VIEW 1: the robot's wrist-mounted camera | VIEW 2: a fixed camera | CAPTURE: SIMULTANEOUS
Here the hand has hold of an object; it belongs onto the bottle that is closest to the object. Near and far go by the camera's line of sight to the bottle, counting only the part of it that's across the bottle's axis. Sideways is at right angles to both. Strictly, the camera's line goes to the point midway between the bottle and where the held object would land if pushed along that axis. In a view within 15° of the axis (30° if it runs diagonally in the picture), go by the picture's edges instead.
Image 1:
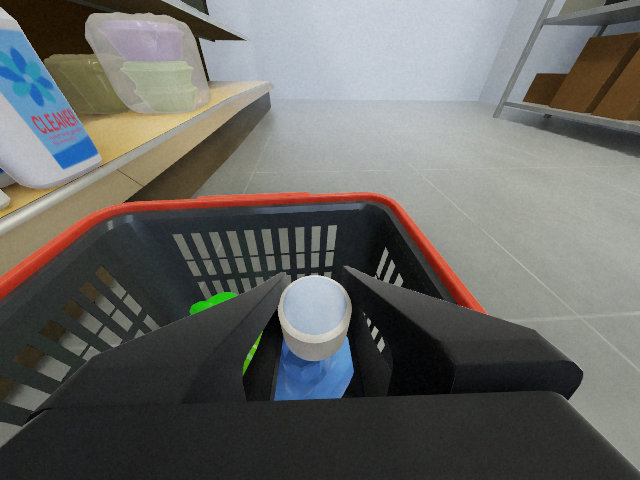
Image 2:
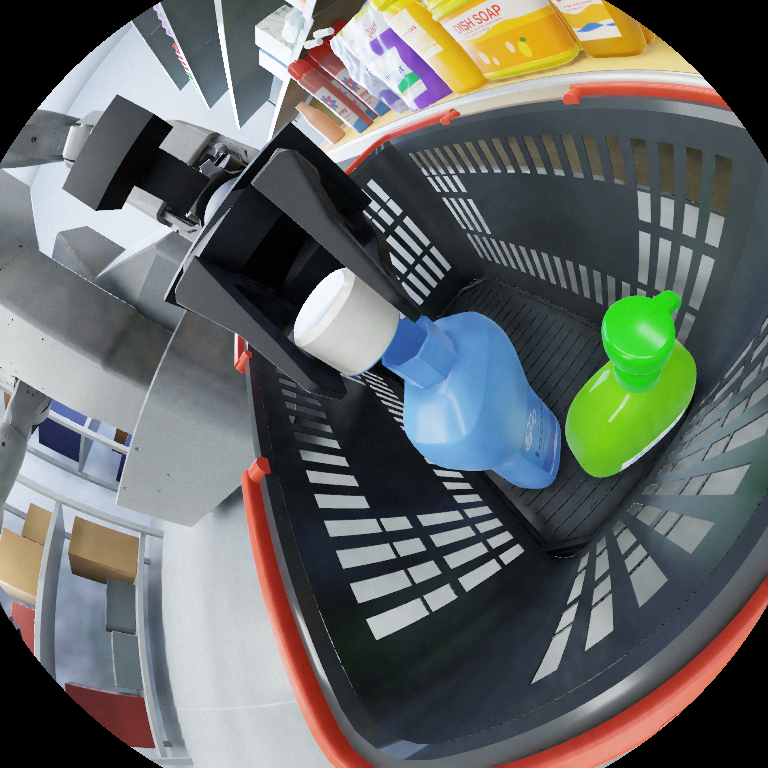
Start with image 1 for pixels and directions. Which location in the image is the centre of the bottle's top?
(302, 344)

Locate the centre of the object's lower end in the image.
(315, 326)

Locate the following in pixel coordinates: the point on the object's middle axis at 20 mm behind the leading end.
(314, 304)

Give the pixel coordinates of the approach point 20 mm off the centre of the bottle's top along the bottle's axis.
(300, 324)

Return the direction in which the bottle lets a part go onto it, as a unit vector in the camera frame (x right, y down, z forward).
[-0.01, 0.77, 0.64]

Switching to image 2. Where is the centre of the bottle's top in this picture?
(404, 340)

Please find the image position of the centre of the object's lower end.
(367, 337)

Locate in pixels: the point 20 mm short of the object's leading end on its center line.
(322, 304)

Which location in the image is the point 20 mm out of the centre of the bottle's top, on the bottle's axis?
(366, 311)

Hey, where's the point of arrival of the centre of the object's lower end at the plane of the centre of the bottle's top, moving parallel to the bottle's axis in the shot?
(394, 356)

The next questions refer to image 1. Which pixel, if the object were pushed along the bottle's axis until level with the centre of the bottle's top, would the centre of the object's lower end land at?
(315, 340)

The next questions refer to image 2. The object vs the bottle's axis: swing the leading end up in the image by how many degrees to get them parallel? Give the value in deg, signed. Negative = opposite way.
0.3

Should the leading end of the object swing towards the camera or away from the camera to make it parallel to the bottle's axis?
Away

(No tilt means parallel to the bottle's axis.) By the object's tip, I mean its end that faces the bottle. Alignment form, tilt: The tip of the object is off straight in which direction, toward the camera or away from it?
The tip is off straight by 3.3° toward the camera.

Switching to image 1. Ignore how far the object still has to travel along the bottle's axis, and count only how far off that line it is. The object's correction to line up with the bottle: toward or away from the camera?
Toward

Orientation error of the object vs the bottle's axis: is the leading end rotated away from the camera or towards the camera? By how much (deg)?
Away, 3.4°
